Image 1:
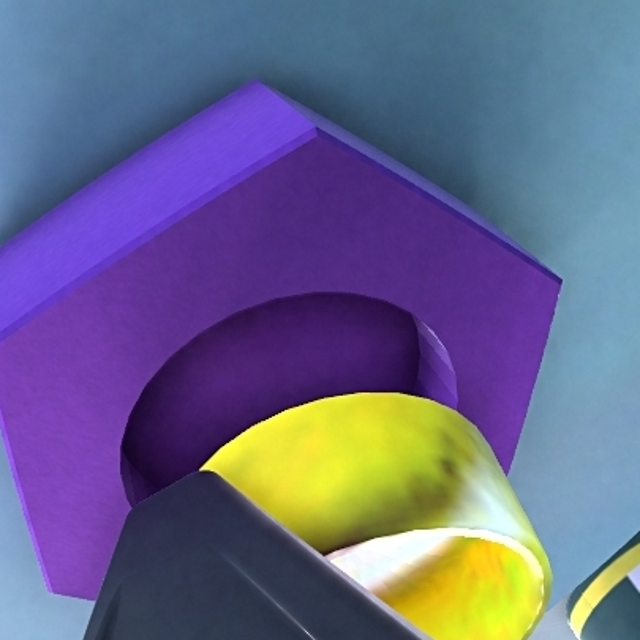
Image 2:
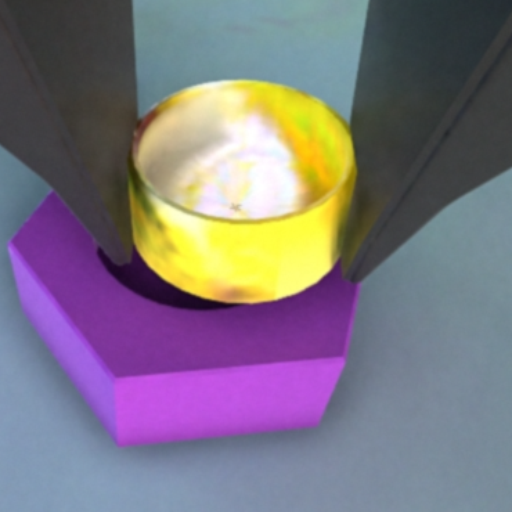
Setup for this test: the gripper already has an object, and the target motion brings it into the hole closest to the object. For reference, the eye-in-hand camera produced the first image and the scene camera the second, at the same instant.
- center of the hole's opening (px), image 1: (298, 449)
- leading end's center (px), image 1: (337, 522)
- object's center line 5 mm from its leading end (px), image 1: (349, 554)
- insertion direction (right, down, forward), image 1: [-0.30, -0.55, 0.78]
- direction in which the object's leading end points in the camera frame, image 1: [-0.22, -0.56, 0.80]
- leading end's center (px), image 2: (234, 218)
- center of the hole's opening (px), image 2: (194, 226)
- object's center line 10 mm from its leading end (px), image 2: (237, 178)
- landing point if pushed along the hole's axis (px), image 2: (231, 240)
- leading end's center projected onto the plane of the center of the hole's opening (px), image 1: (321, 488)
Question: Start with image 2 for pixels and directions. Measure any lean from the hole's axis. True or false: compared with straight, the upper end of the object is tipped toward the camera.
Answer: True
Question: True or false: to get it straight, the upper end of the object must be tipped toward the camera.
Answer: False
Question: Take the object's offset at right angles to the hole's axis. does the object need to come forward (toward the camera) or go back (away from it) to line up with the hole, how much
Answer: back, 2.4 mm
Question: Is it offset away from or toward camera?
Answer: Toward
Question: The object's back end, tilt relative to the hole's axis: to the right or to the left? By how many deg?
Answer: 4° left
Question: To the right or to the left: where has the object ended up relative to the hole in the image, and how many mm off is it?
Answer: To the right, 7.4 mm
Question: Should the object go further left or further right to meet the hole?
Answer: left
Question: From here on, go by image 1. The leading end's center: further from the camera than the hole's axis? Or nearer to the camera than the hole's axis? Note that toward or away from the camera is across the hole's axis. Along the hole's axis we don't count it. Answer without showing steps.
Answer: further
